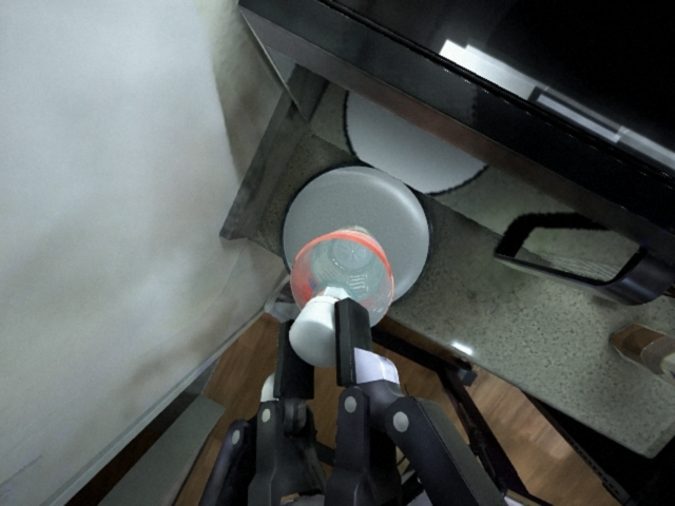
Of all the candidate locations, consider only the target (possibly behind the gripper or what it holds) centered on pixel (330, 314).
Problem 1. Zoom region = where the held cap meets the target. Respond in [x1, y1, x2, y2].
[290, 260, 400, 370]
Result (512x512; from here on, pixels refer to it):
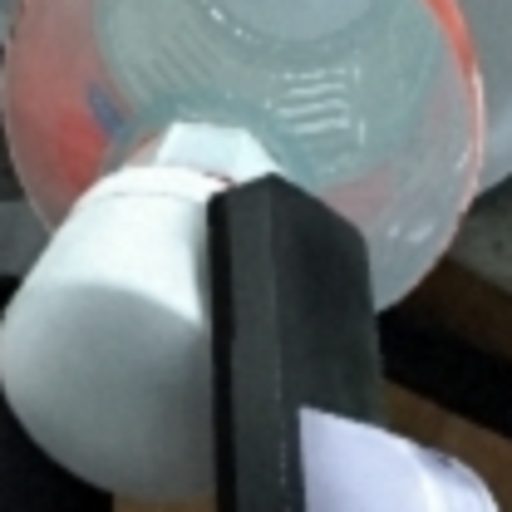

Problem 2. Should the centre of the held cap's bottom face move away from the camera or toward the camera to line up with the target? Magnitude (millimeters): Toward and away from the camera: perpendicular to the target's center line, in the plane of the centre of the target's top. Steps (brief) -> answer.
Leading end at (183, 278), target at (188, 252)
Gap along the axis ≈ 8.7 mm
Pushed straight on, it lands at (192, 250)
Its miss has a component of 2.6 px toward the camera
Scale that way ≈ 7.48 px/mm
Offset = 2.6 / 7.48 = 0.3 mm
Answer: away, 0.3 mm

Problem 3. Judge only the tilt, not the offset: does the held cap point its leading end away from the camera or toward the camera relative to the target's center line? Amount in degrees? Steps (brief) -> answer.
Leading end at (183, 278)
20 mm back along its center line: (119, 395)
If it were straight, that would be at (157, 355)
The difference has a component of 55.3 px away from the camera
At about 8.99 px/mm, that's 55.3 / 8.99 = 6.2 mm
Its tail end leans asin(6.2 / 20) = 18° that way, so its leading end points toward the camera
Answer: toward, 18°

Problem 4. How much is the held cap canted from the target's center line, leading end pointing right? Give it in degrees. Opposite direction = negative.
7
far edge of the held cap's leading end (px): (157, 370)
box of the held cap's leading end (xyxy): [64, 165, 309, 382]
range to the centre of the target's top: 15.2 cm
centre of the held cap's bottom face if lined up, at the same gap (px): (179, 279)
